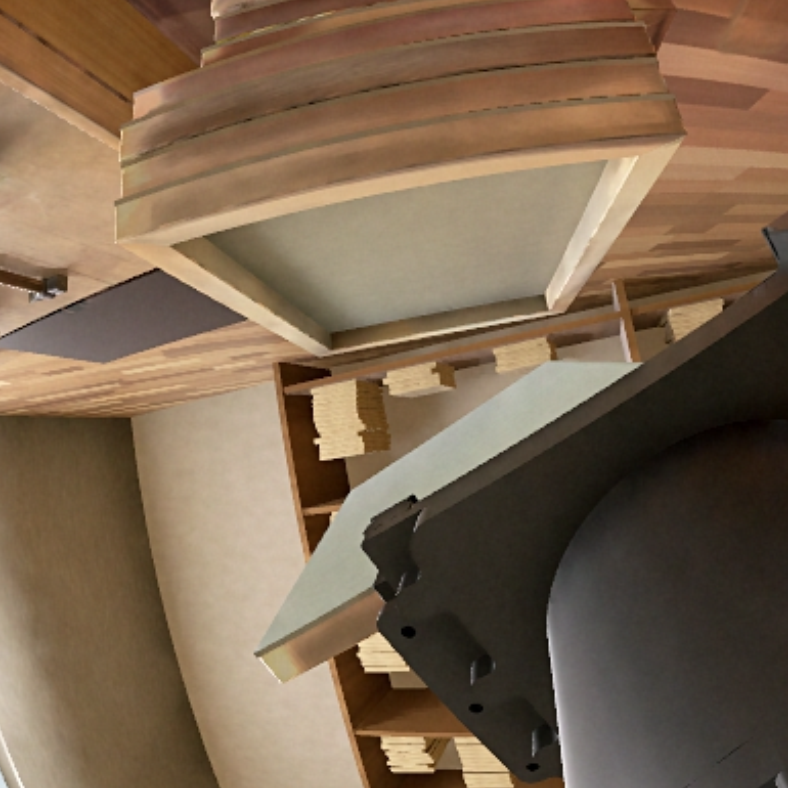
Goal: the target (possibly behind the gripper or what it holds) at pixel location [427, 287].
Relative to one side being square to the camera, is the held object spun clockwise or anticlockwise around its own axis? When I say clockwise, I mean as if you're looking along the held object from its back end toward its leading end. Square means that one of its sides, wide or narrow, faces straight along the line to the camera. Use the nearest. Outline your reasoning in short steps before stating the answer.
Across its leading end, its midline runs from (319, 542) to (594, 361)
Square to the camera, that would run from (318, 545) to (591, 361)
So it's rolled about 3° anticlockwise
So: Anticlockwise

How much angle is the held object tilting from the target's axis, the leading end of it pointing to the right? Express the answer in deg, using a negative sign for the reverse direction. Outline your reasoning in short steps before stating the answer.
Leading end at (455, 455)
10 mm back along its center line: (467, 472)
If it were straight, that would be at (459, 475)
The difference has a component of 8.4 px to the right
At about 2.12 px/mm, that's 8.4 / 2.12 = 4.0 mm
Its back end leans asin(4.0 / 10) = 24° that way, so its leading end points to the left
So: -24

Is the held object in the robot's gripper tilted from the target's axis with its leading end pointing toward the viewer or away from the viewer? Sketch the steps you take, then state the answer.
If it were straight, the held object would be seen about 91° from end-on
It's seen about 100° from end-on
Its back end leans 100 - 91 = 9° away from the viewer, so its leading end points toward the viewer
So: Toward

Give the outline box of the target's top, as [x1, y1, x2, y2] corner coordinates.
[112, 130, 692, 357]

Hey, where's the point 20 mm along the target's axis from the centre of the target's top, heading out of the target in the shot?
(434, 331)

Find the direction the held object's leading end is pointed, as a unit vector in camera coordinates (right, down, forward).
[-0.55, -0.83, -0.05]

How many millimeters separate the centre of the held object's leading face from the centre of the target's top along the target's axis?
74.7 mm

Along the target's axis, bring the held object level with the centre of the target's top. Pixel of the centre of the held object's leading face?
(428, 302)
